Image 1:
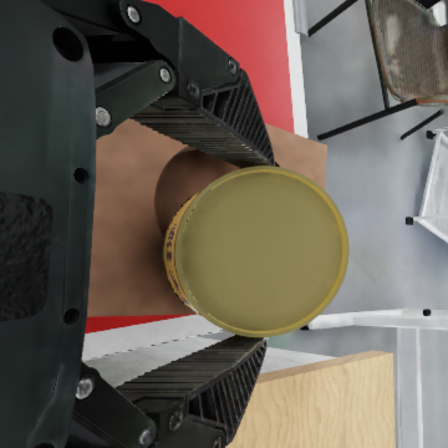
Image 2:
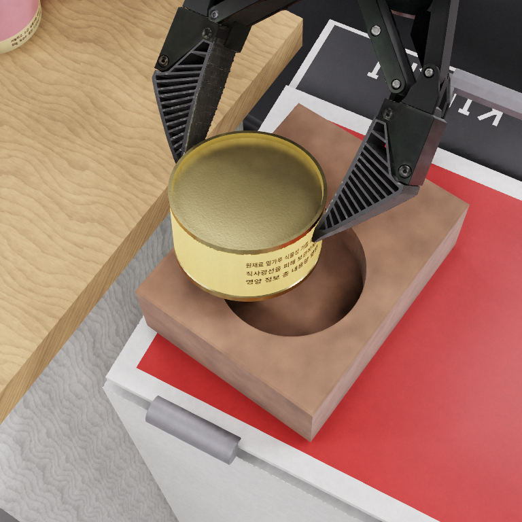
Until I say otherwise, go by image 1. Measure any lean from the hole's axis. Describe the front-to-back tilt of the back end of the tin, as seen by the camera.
Leaning toward the camera
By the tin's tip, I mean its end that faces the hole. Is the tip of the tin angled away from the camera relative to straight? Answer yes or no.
yes
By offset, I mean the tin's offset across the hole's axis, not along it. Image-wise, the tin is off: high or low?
Low
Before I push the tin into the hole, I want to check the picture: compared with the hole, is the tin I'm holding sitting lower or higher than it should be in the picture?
lower
